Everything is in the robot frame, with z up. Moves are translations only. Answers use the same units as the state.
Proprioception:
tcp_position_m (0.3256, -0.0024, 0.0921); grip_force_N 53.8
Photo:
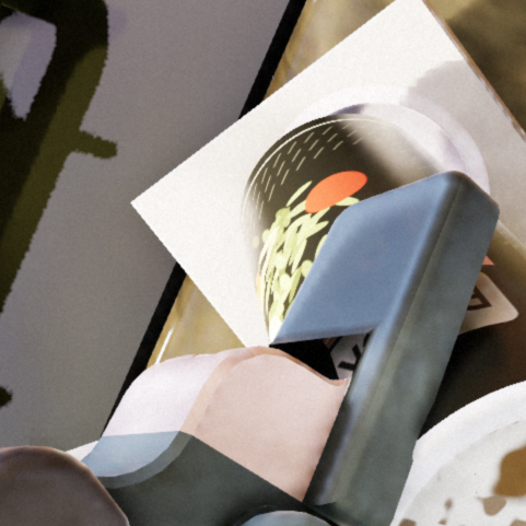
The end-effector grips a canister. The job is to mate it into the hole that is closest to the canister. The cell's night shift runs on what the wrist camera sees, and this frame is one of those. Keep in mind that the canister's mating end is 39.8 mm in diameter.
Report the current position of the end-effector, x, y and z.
(0.3256, -0.0024, 0.0921)
